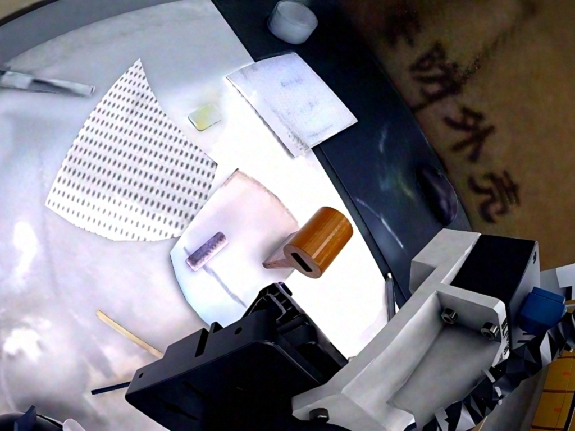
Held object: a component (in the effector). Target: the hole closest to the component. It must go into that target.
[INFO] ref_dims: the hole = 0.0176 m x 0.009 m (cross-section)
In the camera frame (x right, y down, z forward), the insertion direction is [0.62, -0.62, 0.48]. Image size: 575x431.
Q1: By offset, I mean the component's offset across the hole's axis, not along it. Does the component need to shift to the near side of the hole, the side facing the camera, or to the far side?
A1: near
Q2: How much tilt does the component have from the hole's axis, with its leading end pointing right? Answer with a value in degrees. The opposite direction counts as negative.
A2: 0
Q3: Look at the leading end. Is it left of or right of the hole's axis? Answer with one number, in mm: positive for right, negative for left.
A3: 3
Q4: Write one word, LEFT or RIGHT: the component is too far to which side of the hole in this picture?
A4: RIGHT
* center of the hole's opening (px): (301, 262)
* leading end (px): (286, 287)
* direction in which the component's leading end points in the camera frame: [0.62, -0.62, 0.47]
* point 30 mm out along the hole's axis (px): (272, 295)
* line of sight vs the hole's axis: 67°
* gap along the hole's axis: 19 mm
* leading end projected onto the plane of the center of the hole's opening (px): (304, 266)
